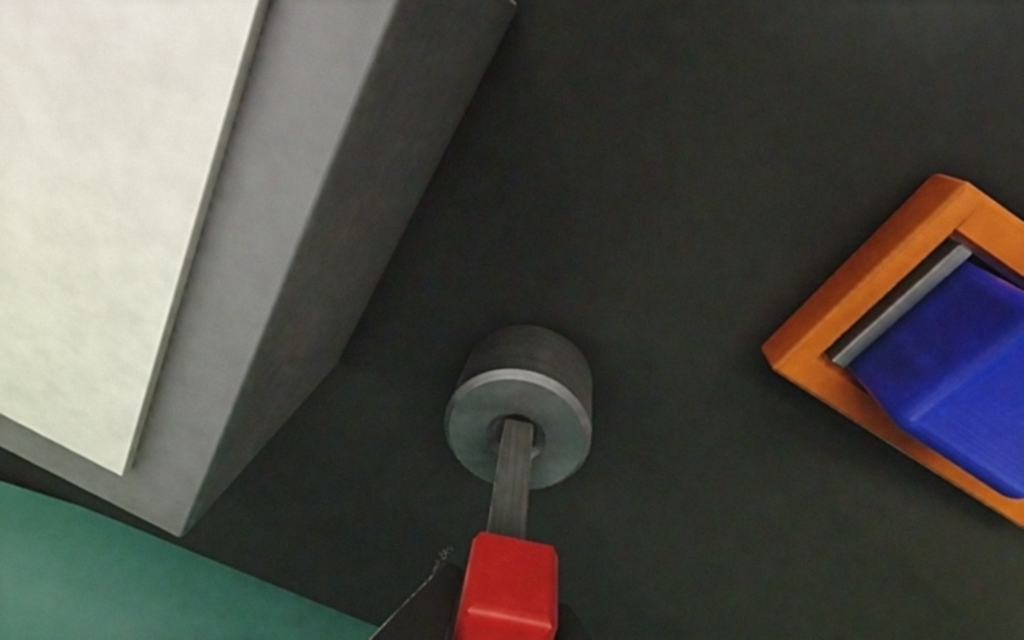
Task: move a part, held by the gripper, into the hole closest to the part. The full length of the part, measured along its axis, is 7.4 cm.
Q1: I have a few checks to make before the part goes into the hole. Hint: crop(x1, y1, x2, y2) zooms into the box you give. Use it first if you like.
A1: crop(380, 350, 560, 530)
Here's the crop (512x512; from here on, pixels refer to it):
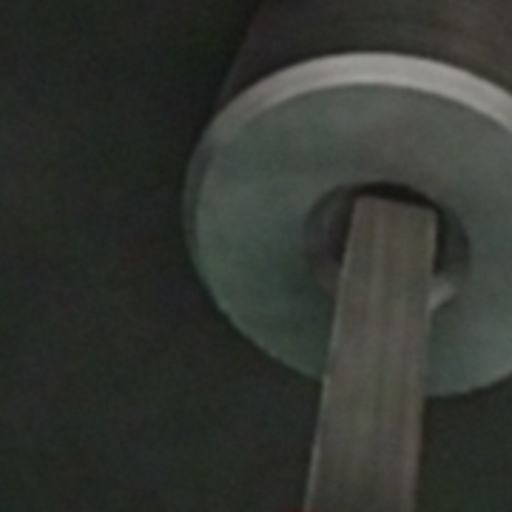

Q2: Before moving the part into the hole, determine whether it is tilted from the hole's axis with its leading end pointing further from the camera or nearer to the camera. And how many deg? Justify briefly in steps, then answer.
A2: Leading end at (391,231)
30 mm back along its center line: (364,451)
If it were straight, that would be at (341,458)
The difference has a component of 11.4 px nearer to the camera
At about 8.92 px/mm, that's 11.4 / 8.92 = 1.3 mm
Its rear end leans asin(1.3 / 30) = 2° that way, so its leading end points further from the camera
Answer: further, 2°

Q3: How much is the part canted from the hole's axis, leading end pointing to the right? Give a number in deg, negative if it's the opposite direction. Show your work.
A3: Leading end at (391,231)
30 mm back along its center line: (364,451)
If it were straight, that would be at (341,458)
The difference has a component of 21.8 px to the right
At about 12.25 px/mm, that's 21.8 / 12.25 = 1.8 mm
Its rear end leans asin(1.8 / 30) = 3° that way, so its leading end points to the left
Answer: -3

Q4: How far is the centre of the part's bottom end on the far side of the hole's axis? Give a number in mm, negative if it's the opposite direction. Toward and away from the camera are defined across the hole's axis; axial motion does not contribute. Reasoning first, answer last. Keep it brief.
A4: Leading end at (391,231), hole at (385,248)
Gap along the axis ≈ 2.4 mm
Pushed straight in, it lands at (394,216)
Its miss has a component of 33.3 px nearer to the camera
Scale that way ≈ 7.81 px/mm
Offset = 33.3 / 7.81 = 4.3 mm
Answer: -4.3
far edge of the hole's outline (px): (372,308)
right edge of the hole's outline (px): (463,266)
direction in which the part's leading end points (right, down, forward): [0.08, -0.40, 0.91]
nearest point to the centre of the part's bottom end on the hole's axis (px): (382,263)
